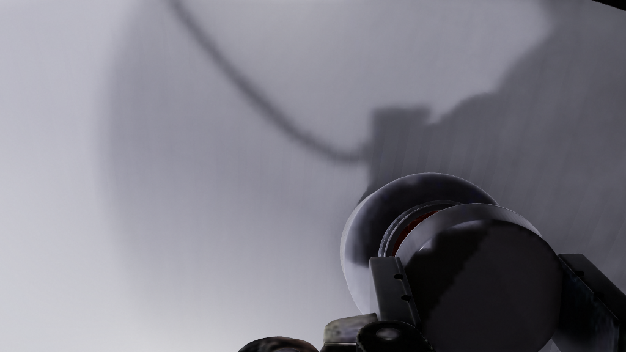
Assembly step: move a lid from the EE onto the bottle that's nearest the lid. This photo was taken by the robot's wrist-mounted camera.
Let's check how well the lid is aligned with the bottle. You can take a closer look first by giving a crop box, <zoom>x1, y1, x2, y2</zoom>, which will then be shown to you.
<zoom>316, 42, 626, 352</zoom>
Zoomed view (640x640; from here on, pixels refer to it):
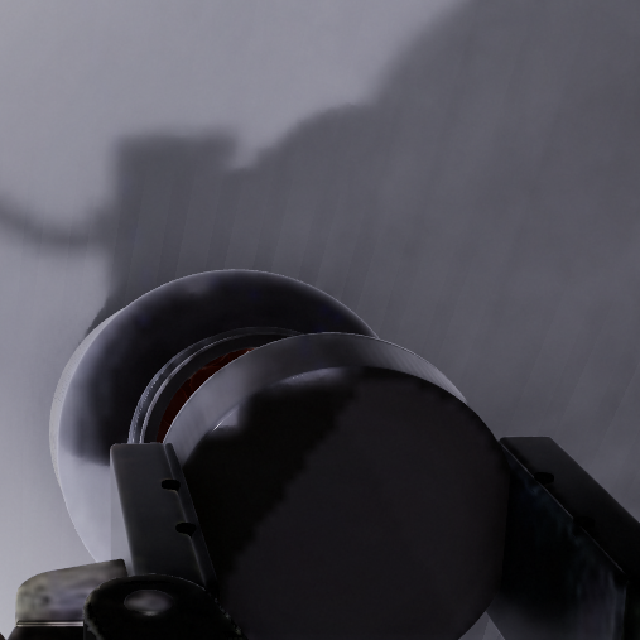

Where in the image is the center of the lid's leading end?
(319, 491)

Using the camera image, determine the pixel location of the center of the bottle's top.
(268, 460)

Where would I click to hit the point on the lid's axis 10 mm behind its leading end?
(339, 528)

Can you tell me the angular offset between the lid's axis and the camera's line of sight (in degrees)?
28

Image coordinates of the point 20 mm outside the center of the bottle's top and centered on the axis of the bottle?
(297, 470)

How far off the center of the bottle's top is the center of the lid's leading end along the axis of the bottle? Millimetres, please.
Hard to tell from nearly end-on: roughly 23 to 44 mm. A look from the side would help.

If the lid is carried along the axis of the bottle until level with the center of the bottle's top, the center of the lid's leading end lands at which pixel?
(279, 475)

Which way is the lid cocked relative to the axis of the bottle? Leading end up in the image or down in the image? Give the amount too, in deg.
20° up

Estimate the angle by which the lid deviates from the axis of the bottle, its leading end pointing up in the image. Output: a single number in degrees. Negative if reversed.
20

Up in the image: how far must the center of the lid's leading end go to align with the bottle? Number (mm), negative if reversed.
2.1
